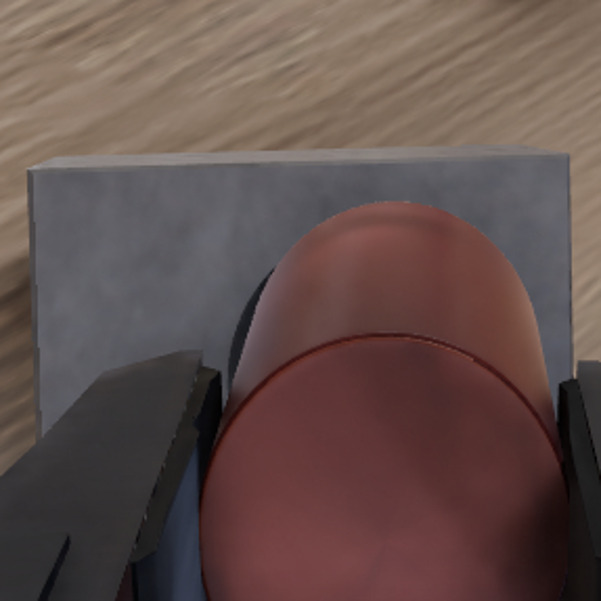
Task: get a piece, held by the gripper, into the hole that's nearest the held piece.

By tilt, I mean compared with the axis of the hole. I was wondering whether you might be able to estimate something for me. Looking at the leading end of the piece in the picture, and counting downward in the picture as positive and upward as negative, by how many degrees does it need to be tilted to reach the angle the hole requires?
+13°
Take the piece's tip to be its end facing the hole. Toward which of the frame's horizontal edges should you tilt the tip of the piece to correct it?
Toward the bottom edge
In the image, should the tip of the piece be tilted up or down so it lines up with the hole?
down
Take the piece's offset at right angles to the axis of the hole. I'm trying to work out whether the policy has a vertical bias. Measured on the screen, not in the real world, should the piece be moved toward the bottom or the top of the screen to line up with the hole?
Bottom
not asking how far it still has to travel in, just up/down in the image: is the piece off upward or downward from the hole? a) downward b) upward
b
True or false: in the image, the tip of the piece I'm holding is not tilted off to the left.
True
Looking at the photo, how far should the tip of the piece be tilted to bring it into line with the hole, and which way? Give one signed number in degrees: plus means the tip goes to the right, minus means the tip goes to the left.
-7°
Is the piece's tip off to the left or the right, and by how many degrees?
The right, 7°
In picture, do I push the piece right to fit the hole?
No
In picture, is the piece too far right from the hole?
Yes
